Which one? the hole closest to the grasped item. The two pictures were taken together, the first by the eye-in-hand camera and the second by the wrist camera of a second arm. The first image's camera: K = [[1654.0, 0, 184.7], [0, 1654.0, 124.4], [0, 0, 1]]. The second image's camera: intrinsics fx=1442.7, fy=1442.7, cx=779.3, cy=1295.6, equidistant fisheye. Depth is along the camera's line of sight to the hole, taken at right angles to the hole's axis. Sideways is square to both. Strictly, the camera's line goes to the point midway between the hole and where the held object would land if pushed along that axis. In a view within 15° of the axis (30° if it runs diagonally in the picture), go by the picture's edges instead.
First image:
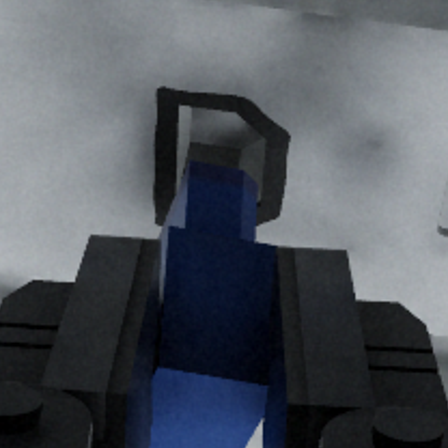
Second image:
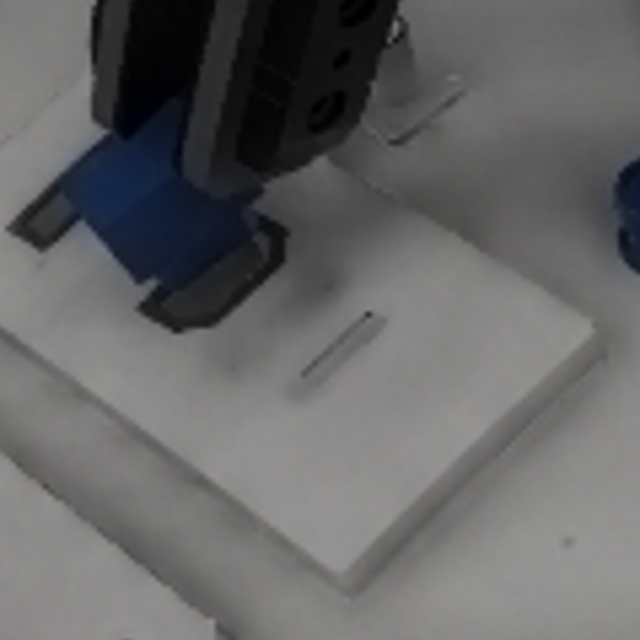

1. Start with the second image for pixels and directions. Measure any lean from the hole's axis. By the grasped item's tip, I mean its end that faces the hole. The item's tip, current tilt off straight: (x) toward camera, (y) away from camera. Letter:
y
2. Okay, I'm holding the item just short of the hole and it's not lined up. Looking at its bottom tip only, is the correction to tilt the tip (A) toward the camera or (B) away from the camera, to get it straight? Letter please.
A
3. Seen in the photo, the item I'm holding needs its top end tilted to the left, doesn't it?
No
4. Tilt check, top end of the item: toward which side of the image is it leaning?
Left
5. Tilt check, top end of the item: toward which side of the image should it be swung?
Right
